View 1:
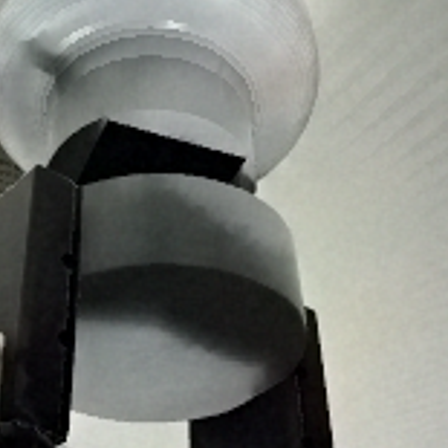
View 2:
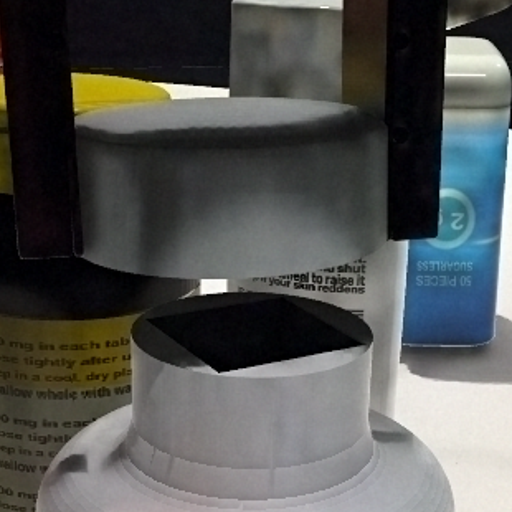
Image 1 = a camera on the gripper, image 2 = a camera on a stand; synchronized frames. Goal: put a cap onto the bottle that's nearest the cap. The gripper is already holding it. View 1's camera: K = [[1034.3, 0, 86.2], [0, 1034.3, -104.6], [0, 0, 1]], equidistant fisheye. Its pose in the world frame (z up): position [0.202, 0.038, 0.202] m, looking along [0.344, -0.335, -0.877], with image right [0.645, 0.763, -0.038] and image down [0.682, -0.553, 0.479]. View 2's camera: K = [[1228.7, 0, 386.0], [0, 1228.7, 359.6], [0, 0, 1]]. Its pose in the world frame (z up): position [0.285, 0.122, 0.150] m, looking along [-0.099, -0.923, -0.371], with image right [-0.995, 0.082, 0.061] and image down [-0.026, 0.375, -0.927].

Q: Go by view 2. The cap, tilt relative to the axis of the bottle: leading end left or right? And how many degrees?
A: 3° right
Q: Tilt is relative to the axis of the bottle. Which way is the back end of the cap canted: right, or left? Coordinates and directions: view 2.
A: It's canted left.
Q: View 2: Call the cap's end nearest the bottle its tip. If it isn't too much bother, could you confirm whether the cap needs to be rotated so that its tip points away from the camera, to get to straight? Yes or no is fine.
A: Yes
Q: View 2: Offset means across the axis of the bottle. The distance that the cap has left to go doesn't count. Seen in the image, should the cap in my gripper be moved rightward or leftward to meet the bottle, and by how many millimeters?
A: Rightward, 2.9 mm
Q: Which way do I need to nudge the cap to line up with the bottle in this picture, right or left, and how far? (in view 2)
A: Right, 2.9 mm
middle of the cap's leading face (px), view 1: (154, 267)
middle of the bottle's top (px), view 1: (150, 189)
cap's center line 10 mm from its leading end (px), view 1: (155, 326)
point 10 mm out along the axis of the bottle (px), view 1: (151, 240)
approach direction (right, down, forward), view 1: [0.04, -0.48, 0.88]
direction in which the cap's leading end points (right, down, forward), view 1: [0.03, -0.53, 0.85]
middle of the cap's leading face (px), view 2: (232, 235)
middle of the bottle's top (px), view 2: (253, 330)
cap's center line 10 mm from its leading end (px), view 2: (228, 155)
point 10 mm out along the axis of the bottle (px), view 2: (255, 256)
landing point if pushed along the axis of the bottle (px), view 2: (230, 325)
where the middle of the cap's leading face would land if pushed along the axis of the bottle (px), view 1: (153, 205)
